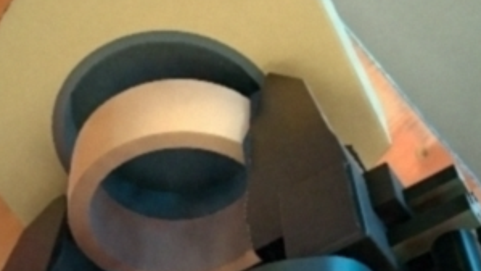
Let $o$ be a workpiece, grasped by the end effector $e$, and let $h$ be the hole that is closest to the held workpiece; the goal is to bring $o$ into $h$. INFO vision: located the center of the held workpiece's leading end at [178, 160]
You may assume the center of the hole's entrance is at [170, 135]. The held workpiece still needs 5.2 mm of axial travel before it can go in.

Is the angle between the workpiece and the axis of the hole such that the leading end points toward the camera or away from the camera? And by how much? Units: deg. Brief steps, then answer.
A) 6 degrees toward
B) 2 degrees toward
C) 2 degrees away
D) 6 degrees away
Leading end at [178, 160]
10 mm back along its center line: [179, 196]
If it were straight, that would be at [175, 191]
The difference has a component of 4.8 px away from the camera
At about 4.34 px/mm, that's 4.8 / 4.34 = 1.1 mm
Its back end leans asin(1.1 / 10) = 6° that way, so its leading end points toward the camera
Answer: A
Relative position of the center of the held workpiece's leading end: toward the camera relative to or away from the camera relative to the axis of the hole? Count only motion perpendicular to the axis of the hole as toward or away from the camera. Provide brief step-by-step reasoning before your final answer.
Leading end at [178, 160], hole at [170, 135]
Gap along the axis ≈ 5.2 mm
Pushed straight in, it lands at [179, 146]
Its miss has a component of 9.3 px away from the camera
Scale that way ≈ 4.19 px/mm
Offset = 9.3 / 4.19 = 2.2 mm
Answer: Away
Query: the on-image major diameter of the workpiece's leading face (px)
207 px
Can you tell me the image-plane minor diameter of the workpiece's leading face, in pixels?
155 px
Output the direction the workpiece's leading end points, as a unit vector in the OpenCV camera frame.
[-0.11, -0.61, 0.78]
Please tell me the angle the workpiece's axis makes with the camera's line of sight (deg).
42 degrees
